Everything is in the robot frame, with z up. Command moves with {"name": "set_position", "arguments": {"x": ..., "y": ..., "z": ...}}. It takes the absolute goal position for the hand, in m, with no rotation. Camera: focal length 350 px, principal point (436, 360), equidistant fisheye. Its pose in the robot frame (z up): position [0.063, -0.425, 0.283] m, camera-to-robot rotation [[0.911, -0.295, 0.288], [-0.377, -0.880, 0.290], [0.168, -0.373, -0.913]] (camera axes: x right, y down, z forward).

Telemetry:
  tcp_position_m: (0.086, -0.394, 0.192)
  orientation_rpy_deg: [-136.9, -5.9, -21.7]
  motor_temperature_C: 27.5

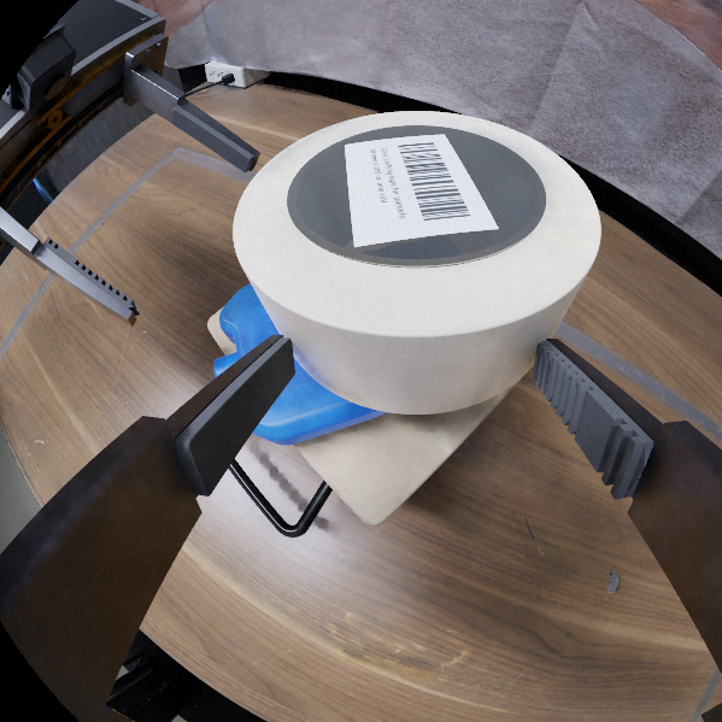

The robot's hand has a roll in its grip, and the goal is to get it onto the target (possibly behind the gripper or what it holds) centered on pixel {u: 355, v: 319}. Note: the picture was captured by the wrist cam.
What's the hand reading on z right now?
0.192
